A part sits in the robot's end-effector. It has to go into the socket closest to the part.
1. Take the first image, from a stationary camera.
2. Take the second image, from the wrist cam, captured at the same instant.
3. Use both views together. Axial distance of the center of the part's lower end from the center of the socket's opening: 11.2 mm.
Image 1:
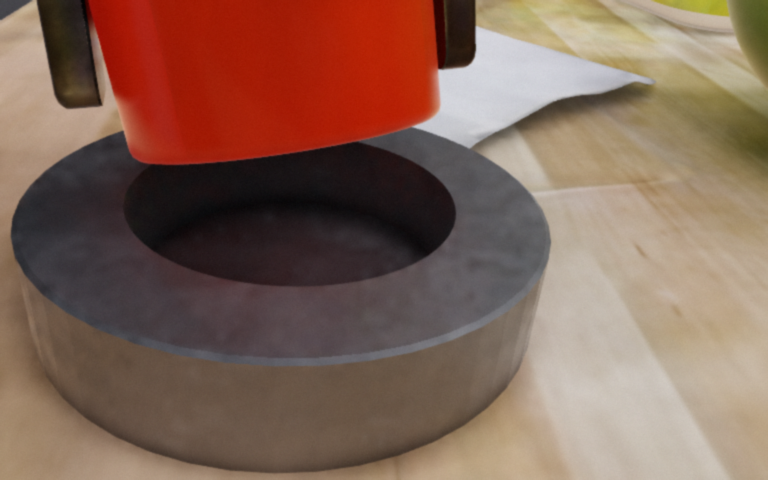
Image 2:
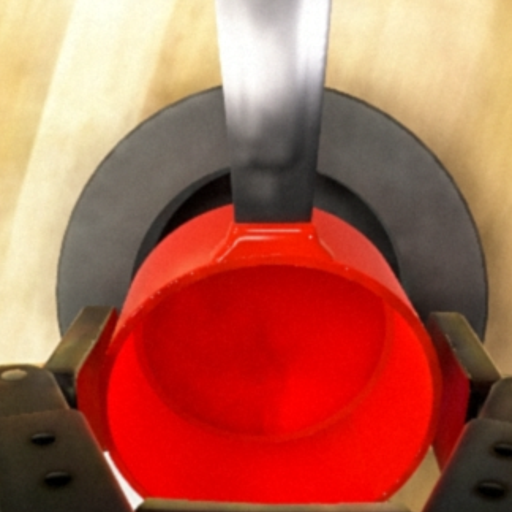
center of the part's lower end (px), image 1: (290, 134)
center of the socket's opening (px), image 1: (295, 195)
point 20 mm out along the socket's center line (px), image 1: (297, 98)
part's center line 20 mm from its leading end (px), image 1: (271, 28)
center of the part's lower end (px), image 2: (264, 332)
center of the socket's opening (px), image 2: (267, 304)
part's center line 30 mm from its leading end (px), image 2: (271, 411)
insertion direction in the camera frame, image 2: [0.11, -0.13, 0.99]
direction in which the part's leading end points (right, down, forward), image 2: [-0.01, -0.43, 0.90]
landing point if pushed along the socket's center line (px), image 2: (268, 323)
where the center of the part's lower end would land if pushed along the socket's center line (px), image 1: (289, 185)

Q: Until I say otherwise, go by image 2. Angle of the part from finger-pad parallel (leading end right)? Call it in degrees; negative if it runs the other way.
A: -3

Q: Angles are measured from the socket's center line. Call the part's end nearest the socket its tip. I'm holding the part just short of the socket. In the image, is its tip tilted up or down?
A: Up

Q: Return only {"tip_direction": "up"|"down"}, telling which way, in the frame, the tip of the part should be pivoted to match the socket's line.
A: {"tip_direction": "down"}

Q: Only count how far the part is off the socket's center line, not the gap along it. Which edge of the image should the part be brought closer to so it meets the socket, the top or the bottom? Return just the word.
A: top

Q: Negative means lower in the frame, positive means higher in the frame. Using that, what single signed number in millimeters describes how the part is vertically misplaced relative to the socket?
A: -4 mm

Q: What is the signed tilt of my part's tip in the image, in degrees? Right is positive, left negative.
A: -7°

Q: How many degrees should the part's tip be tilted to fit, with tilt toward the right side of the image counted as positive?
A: 7°
